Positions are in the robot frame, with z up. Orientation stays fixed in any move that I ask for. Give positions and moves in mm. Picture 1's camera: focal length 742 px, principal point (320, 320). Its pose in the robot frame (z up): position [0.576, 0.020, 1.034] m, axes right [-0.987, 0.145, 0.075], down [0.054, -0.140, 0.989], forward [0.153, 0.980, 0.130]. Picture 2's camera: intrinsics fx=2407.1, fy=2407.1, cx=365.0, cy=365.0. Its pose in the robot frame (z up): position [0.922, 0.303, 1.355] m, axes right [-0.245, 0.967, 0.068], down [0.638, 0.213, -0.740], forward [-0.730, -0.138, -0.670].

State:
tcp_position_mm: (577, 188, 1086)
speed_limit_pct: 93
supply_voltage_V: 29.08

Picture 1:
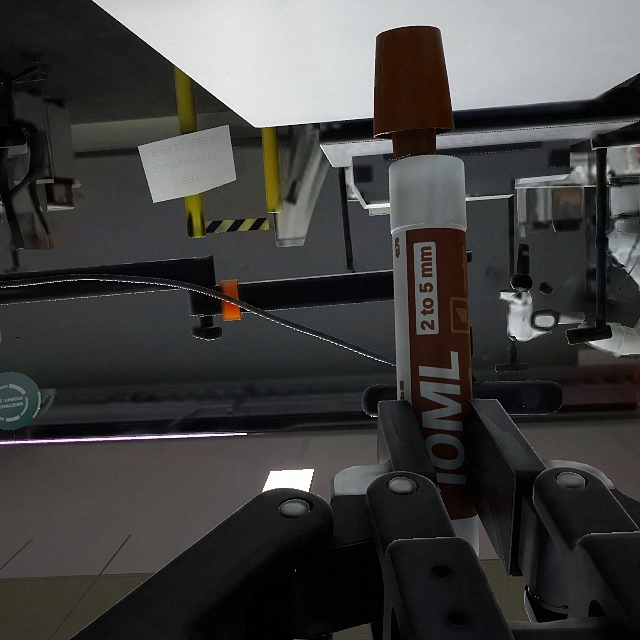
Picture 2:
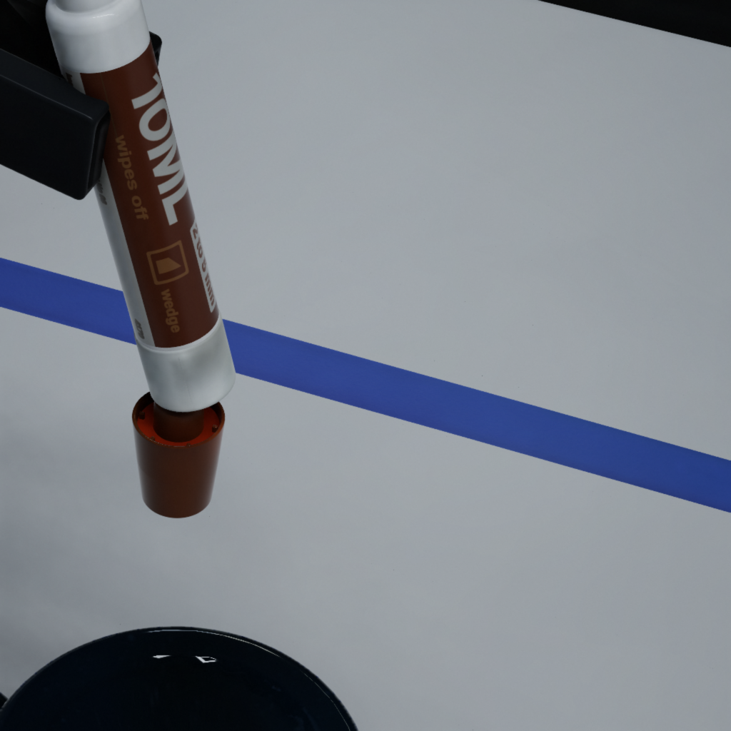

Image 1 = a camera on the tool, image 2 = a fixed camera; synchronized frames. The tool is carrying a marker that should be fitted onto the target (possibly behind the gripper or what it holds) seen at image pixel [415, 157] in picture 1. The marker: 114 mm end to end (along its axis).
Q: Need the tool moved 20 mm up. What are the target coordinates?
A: (577, 188, 1106)
